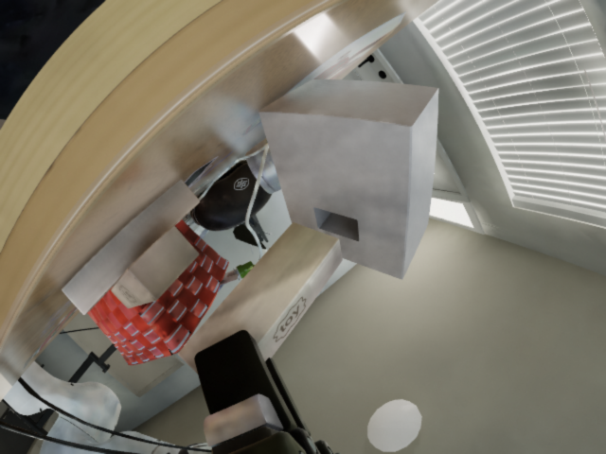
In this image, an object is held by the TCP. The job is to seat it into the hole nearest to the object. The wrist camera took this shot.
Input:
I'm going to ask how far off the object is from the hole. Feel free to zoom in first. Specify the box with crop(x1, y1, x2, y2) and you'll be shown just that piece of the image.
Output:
crop(190, 110, 440, 360)
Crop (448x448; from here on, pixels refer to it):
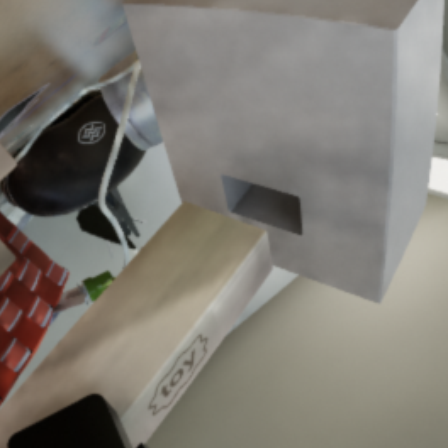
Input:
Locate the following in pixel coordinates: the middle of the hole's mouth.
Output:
(261, 204)
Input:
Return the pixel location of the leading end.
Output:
(228, 234)
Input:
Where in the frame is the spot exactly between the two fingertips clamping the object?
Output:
(79, 443)
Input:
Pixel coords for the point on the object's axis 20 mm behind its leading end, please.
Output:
(182, 292)
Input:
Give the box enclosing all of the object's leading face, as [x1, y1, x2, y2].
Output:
[183, 199, 274, 268]
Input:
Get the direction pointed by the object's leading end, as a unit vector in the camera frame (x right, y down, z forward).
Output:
[0.56, -0.66, 0.50]
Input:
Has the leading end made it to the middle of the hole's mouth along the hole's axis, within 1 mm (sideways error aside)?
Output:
no
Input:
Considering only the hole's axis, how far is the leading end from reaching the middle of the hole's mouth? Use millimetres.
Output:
20 mm
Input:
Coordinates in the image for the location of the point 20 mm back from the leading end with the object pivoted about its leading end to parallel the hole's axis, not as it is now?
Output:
(183, 292)
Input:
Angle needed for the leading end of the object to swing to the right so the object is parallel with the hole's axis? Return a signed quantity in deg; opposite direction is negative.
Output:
0
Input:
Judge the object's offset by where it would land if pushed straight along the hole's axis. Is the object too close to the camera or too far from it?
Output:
Too close
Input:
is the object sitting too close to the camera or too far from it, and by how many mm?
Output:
too close to the camera, 9 mm
